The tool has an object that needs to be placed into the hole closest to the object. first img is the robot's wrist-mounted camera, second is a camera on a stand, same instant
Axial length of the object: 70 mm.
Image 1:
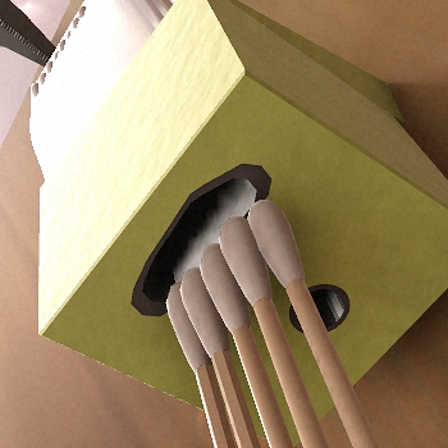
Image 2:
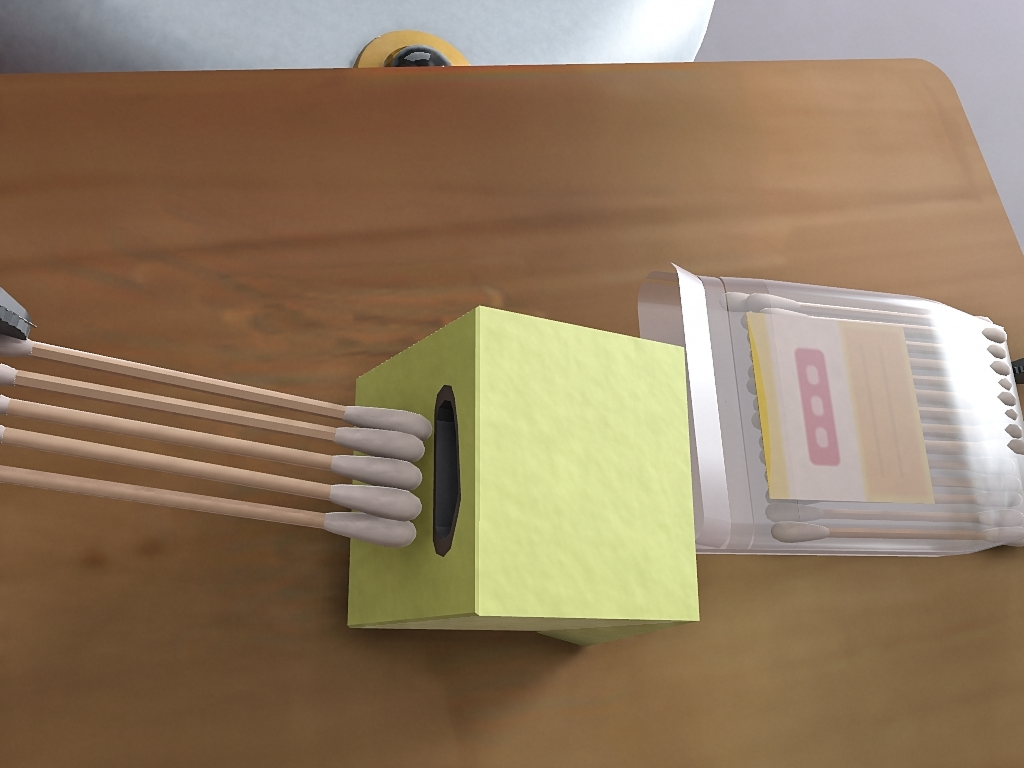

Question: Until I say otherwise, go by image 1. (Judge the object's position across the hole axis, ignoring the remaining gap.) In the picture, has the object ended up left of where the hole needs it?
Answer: No
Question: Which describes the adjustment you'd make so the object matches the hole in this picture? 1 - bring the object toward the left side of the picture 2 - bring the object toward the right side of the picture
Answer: 1
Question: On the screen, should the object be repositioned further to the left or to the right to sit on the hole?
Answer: It should be repositioned further to the left.
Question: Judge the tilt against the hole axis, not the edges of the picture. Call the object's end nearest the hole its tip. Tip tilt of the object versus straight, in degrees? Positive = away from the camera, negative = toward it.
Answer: -12°
